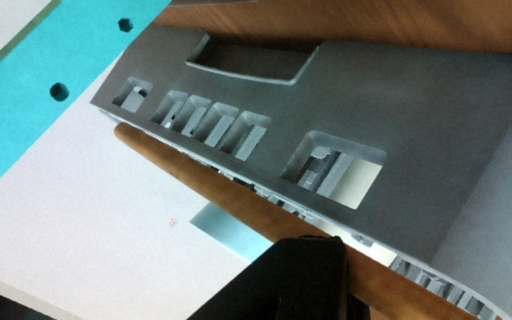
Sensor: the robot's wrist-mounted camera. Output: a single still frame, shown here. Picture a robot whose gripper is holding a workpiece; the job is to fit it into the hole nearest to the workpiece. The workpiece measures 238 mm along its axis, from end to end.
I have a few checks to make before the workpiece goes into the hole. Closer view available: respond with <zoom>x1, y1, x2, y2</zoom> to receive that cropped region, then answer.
<zoom>0, 10, 200, 210</zoom>
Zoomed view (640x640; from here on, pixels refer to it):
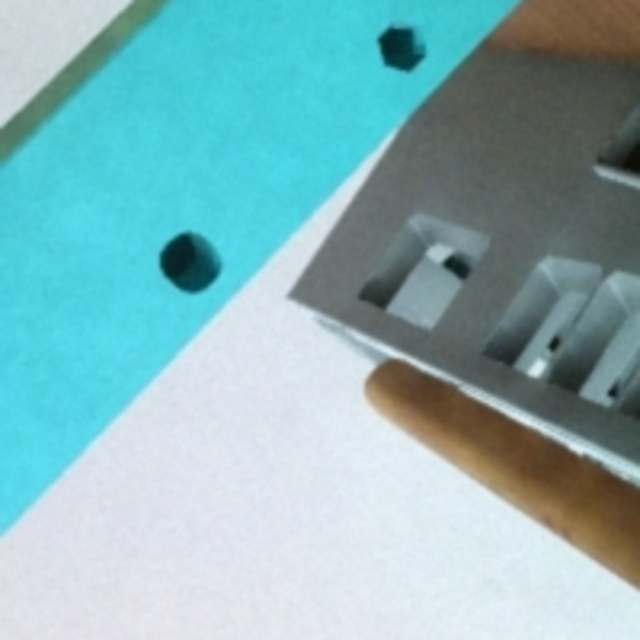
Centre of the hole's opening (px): (191, 262)
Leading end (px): (392, 388)
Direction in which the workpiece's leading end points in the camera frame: [-0.51, -0.23, 0.83]
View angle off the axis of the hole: 14°
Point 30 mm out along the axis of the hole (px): (234, 283)
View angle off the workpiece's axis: 21°

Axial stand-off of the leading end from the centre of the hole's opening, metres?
Can't tell exactly from nearly end-on: roughly 0.095 to 0.129 m. A side view would help.
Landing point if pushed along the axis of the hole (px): (158, 265)

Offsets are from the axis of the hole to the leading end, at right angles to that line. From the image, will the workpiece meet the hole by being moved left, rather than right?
No

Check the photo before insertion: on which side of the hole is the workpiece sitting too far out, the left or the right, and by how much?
The left, 5 mm

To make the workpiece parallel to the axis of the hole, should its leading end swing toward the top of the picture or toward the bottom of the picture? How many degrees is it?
Down, 1°

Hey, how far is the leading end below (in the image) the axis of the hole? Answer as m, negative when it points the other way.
0.000
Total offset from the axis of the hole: 0.005 m
